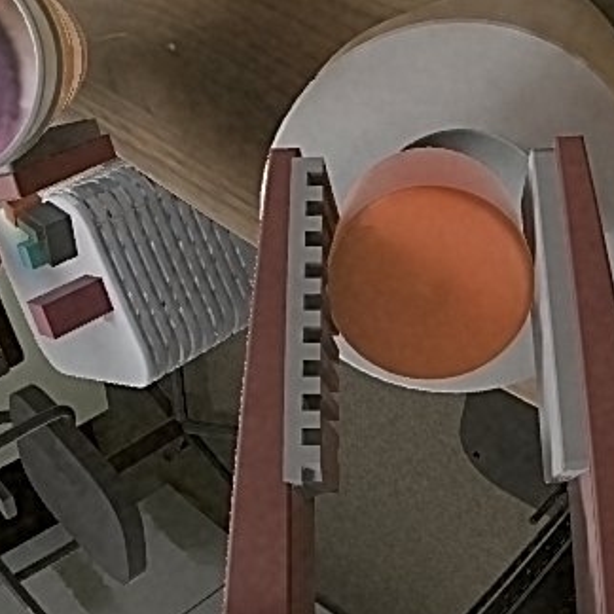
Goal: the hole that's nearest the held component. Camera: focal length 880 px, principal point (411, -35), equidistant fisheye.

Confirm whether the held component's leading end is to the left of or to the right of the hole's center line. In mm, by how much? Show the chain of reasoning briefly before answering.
Leading end at (428, 234), hole at (460, 218)
Gap along the axis ≈ 17.1 mm
Pushed straight in, it lands at (426, 203)
Its miss has a component of 31.5 px to the left
Scale that way ≈ 5.85 px/mm
Offset = 31.5 / 5.85 = 5.4 mm
Answer: left, 5.4 mm
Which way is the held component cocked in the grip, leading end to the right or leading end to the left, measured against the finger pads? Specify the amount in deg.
0°
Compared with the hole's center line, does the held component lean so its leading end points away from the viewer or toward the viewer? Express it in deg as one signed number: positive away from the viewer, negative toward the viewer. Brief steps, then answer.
Leading end at (428, 234)
20 mm back along its center line: (429, 277)
If it were straight, that would be at (431, 280)
The difference has a component of 3.4 px toward the viewer
At about 7.05 px/mm, that's 3.4 / 7.05 = 0.5 mm
Its rear end leans asin(0.5 / 20) = 1° that way, so its leading end points away from the viewer
Answer: 1
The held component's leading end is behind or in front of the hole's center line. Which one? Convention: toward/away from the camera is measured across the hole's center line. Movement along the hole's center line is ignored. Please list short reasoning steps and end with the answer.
Leading end at (428, 234), hole at (460, 218)
Gap along the axis ≈ 17.1 mm
Pushed straight in, it lands at (426, 203)
Its miss has a component of 19.0 px toward the viewer
Scale that way ≈ 5.53 px/mm
Offset = 19.0 / 5.53 = 3.4 mm
Answer: in front
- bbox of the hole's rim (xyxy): [367, 128, 551, 302]
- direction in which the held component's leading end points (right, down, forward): [0.01, 0.01, 1.00]
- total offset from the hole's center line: 6.4 mm
